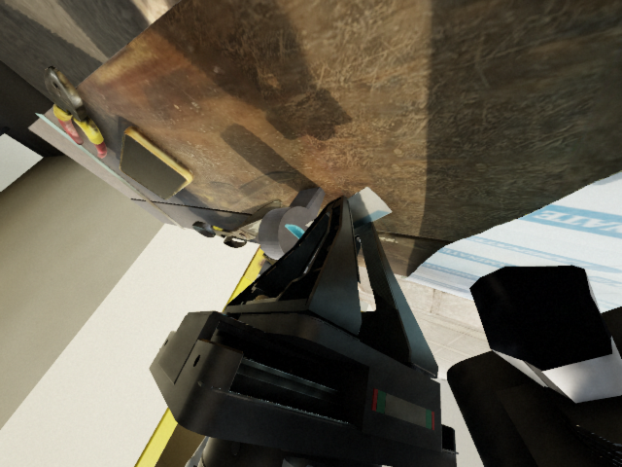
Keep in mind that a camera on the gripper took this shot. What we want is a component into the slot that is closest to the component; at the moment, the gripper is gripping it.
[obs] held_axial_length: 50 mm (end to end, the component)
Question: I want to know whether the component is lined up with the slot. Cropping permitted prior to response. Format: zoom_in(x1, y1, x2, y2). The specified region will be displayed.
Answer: zoom_in(260, 180, 420, 340)
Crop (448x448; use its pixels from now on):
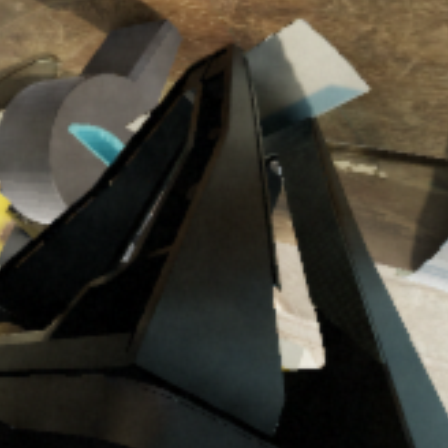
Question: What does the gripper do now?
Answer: Tilt the component's rear end 21° down in the image, pivoting on its leading end. Shift the component 9.1 mm away from the camera. Then guide it straight in.
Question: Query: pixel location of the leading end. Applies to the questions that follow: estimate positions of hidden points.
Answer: [160, 149]
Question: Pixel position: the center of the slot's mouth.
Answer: [112, 151]
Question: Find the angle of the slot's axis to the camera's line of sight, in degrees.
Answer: 42°
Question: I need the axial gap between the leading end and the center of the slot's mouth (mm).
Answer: 27.6 mm
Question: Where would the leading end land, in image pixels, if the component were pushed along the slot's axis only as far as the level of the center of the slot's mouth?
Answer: [88, 149]
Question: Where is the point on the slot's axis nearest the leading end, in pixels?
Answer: [185, 151]
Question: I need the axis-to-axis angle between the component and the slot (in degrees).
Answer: 21°
